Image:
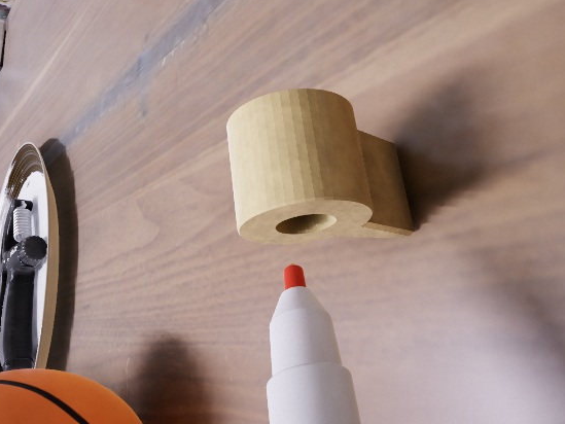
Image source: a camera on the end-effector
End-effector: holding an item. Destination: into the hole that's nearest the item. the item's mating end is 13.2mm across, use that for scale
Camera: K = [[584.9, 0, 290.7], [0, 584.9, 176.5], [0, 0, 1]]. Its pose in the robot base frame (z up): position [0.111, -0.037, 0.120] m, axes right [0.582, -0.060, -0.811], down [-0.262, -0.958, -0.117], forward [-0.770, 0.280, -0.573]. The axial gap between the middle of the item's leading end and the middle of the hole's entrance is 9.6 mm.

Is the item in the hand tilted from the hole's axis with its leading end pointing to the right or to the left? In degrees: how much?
left, 1 degree
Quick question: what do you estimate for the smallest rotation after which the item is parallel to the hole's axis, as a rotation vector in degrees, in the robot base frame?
[12, 1, -16]
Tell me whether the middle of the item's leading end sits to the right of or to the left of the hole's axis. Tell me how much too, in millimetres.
left, 4.4 mm
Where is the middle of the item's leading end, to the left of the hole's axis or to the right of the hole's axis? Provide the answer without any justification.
left
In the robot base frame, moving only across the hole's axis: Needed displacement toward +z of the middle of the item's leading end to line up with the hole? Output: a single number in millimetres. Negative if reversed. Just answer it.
-5.8
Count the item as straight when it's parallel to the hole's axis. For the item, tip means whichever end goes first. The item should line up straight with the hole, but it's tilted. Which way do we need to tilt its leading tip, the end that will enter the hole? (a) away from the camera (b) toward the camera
b
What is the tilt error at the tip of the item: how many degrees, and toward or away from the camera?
20° away from the camera
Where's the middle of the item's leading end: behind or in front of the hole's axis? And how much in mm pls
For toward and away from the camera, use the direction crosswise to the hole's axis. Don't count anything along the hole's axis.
in front, 3.7 mm
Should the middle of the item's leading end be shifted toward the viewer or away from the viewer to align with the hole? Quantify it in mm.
away, 3.7 mm
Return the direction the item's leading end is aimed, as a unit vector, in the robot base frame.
[-0.39, 0.90, -0.20]
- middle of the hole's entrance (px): (305, 224)
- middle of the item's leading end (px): (291, 263)
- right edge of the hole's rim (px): (336, 220)
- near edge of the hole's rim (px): (304, 214)
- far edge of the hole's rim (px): (306, 233)
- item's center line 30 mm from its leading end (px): (311, 395)
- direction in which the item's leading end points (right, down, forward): [-0.12, -0.73, 0.67]
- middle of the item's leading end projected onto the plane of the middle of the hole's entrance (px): (286, 222)
